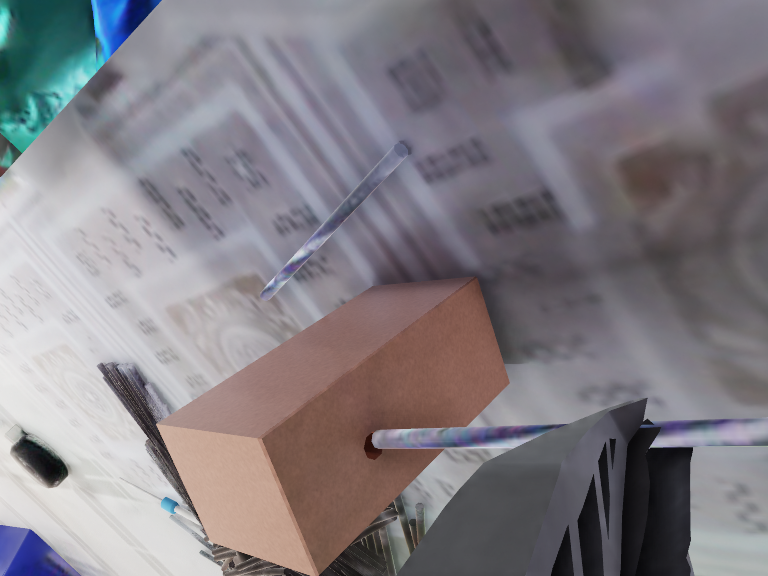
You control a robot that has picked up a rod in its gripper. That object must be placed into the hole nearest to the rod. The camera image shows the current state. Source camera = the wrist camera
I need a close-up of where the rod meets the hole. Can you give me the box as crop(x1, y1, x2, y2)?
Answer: crop(320, 360, 480, 520)
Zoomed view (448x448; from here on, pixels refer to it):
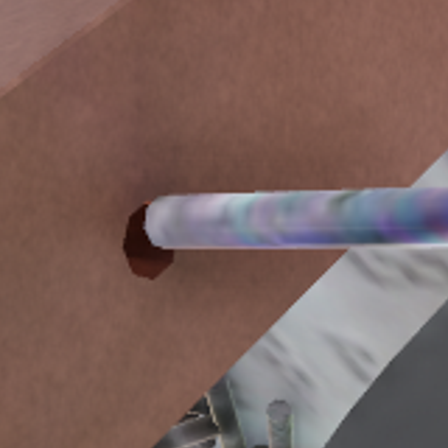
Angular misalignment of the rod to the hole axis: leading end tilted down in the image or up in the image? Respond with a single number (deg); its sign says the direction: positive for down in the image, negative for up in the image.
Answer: 5
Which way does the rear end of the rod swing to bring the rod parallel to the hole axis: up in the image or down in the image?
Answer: Down
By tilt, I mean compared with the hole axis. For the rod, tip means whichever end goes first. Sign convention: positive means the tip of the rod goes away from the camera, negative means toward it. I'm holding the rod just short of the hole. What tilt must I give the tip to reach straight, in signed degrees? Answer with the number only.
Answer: -2
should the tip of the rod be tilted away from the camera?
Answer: no
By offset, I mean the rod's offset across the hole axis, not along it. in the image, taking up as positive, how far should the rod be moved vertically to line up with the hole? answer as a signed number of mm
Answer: -1.7 mm
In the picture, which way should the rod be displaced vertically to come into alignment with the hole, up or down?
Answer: Down
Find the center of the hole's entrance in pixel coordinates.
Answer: (150, 240)
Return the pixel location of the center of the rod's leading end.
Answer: (162, 222)
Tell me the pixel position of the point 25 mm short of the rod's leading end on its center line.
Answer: (375, 218)
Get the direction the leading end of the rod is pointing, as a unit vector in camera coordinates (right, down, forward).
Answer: [-0.71, 0.16, 0.69]
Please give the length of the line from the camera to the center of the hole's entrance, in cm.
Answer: 18.3 cm
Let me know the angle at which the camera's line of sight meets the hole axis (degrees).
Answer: 46°
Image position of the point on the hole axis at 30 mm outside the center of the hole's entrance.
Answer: (414, 273)
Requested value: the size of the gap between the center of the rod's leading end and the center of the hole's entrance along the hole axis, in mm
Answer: 1.6 mm
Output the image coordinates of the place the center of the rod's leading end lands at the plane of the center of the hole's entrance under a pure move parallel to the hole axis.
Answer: (150, 220)
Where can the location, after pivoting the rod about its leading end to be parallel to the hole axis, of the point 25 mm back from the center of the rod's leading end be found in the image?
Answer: (380, 248)
